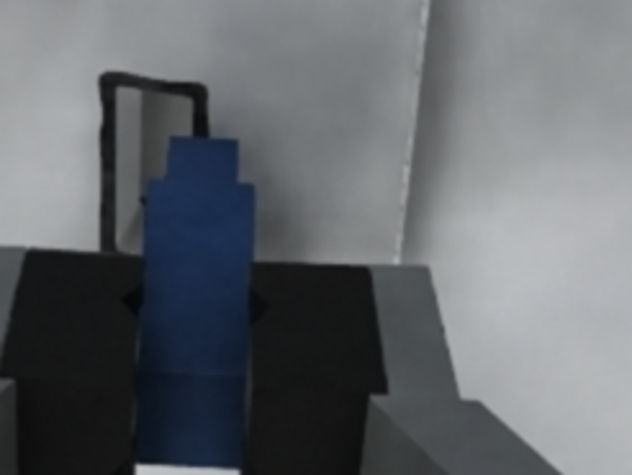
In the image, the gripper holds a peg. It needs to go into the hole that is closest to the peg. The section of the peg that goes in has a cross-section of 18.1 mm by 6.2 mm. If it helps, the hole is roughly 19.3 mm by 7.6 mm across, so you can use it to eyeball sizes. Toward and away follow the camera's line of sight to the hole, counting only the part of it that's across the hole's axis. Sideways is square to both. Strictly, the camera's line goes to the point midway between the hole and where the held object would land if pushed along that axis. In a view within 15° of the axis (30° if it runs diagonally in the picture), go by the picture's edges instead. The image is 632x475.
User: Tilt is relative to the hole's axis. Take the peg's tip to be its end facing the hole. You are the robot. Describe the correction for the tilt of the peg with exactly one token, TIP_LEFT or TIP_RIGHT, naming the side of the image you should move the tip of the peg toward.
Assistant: TIP_RIGHT

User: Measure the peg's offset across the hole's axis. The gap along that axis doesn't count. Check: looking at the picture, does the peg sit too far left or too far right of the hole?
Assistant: Too far right

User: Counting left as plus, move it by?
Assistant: 6 mm
